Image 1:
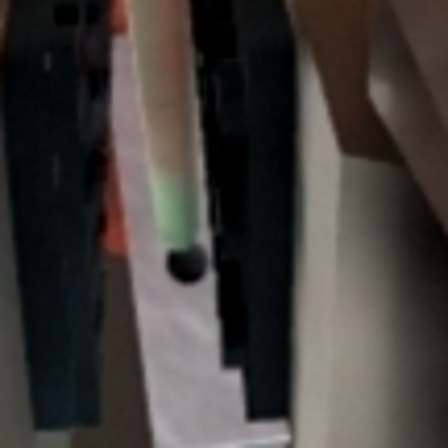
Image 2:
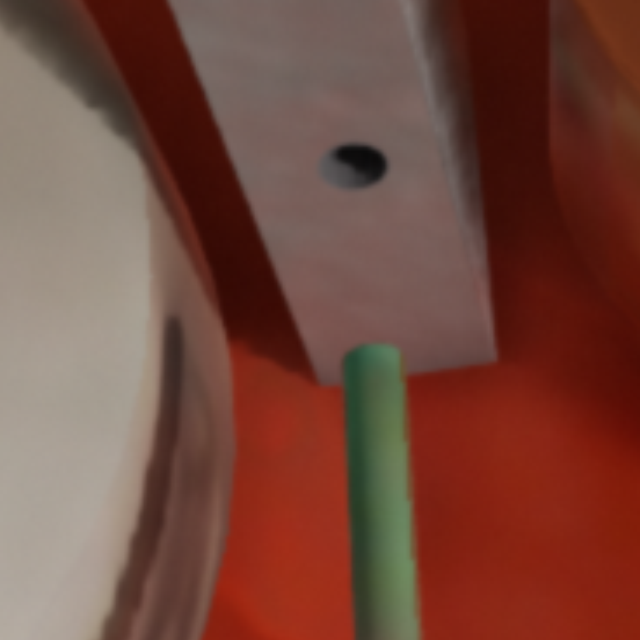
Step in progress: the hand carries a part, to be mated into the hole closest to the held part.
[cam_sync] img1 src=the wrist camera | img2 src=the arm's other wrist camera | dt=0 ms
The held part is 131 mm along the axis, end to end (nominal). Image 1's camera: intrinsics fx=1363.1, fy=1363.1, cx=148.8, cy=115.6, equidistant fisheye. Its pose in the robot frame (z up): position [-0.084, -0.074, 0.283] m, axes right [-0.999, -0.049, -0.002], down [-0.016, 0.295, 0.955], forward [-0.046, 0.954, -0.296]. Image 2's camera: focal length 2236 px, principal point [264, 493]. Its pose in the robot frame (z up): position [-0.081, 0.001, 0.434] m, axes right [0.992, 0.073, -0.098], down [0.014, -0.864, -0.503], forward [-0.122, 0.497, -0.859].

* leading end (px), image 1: [178, 228]
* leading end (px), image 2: [373, 358]
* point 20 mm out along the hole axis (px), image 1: [185, 238]
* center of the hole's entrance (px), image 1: [187, 262]
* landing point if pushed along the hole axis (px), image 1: [181, 260]
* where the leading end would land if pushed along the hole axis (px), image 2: [362, 168]

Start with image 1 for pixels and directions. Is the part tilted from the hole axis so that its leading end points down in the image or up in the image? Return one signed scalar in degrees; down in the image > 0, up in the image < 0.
4

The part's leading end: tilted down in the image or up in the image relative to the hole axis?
down
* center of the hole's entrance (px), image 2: [353, 166]
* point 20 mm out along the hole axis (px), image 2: [361, 314]

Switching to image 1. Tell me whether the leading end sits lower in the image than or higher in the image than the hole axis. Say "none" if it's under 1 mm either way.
none

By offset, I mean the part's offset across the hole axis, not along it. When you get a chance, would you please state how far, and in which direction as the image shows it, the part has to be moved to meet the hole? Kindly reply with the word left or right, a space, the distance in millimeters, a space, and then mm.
right 1 mm
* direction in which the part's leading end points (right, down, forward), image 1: [0.04, 0.35, 0.93]
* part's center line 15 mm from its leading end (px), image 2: [379, 484]
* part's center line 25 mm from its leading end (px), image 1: [173, 178]
